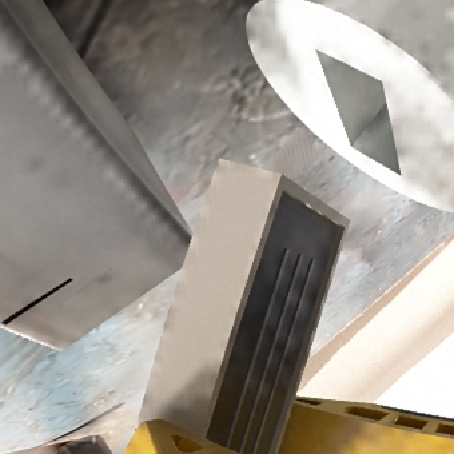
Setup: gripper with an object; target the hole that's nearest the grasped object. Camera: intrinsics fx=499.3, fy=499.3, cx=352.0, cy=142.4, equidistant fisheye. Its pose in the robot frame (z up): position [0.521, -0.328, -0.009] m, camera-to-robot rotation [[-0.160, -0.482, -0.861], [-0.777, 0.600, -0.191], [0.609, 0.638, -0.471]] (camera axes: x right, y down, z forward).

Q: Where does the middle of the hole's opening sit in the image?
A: (363, 120)
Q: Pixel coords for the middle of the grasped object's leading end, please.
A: (293, 193)
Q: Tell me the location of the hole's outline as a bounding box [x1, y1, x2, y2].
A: [314, 48, 401, 176]
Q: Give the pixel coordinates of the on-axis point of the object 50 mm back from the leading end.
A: (225, 409)
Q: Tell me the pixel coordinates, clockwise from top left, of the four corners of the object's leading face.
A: (219, 158), (282, 173), (350, 220), (301, 207)
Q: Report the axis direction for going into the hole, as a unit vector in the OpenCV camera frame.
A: [0.59, -0.75, 0.30]
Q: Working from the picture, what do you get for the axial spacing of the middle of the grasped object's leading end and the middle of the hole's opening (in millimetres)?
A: 23.8 mm
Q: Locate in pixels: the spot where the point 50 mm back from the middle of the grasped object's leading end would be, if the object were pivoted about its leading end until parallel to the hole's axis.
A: (153, 372)
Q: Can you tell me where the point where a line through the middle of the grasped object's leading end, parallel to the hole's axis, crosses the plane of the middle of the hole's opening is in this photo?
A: (357, 112)
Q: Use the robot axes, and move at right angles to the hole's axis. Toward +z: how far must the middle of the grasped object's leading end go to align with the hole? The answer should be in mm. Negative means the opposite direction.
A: 1.3
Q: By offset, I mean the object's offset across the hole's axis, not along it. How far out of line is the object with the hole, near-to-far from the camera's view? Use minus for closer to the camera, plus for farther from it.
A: -1.4 mm
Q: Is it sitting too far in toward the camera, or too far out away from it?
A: Too far in toward the camera
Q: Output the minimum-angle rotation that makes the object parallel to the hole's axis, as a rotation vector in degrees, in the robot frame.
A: [-18, 2, -9]
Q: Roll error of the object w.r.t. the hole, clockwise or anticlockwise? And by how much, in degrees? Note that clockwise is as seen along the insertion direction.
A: anticlockwise, 3 deg
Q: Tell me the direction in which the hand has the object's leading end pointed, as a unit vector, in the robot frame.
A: [0.17, -0.83, -0.54]
